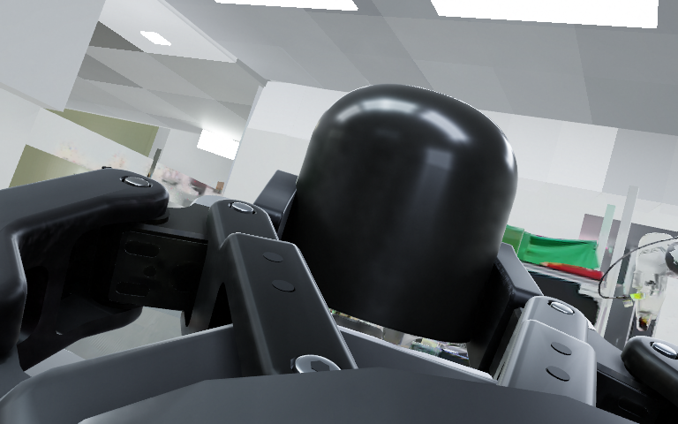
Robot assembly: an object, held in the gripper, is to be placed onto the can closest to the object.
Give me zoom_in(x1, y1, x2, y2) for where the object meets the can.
zoom_in(170, 24, 570, 424)
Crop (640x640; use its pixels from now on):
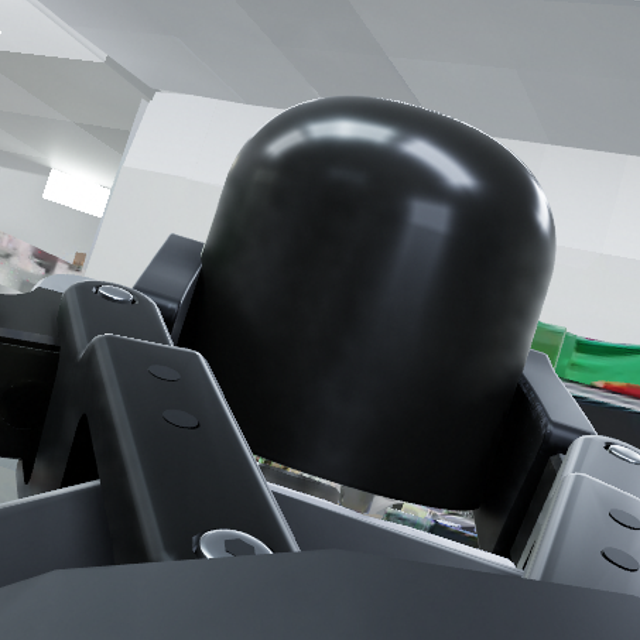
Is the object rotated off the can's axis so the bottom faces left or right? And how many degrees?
1° left
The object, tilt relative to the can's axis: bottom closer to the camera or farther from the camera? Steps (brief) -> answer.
Bottom at (315, 447)
50 mm back along its center line: (414, 140)
If it were straight, that would be at (406, 149)
The difference has a component of 13.3 px closer to the camera
At about 1.99 px/mm, that's 13.3 / 1.99 = 6.7 mm
Its back end leans asin(6.7 / 50) = 8° that way, so its bottom points farther from the camera
Answer: farther
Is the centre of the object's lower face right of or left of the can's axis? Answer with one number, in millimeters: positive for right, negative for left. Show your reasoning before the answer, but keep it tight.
Bottom at (315, 447), can at (290, 473)
Gap along the axis ≈ 5.0 mm
Pushed straight on, it lands at (306, 479)
Its miss has a component of 17.0 px right
Scale that way ≈ 6.42 px/mm
Offset = 17.0 / 6.42 = 2.6 mm
Answer: 2.6
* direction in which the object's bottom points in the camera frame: [-0.30, 0.95, 0.01]
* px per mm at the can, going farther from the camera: 0.2
